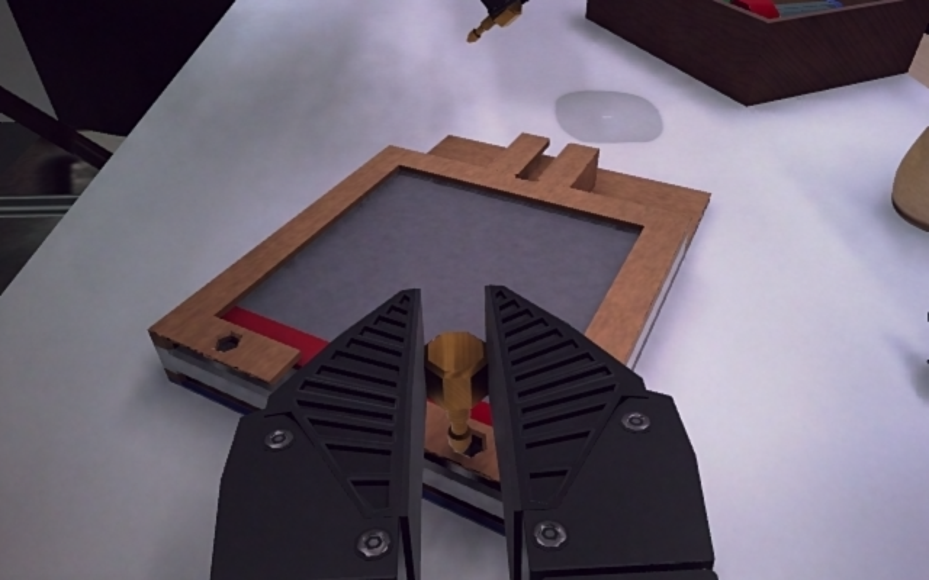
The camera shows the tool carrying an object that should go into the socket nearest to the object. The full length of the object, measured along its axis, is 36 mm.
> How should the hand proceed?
Move the object 2.6 mm right and 4.1 mm away from the camera. Then guide it straight in.
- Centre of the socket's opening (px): (469, 442)
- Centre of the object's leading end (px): (460, 449)
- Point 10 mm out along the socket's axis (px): (469, 418)
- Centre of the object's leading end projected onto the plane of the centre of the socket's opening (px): (460, 455)
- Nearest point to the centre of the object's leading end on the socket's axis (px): (469, 437)
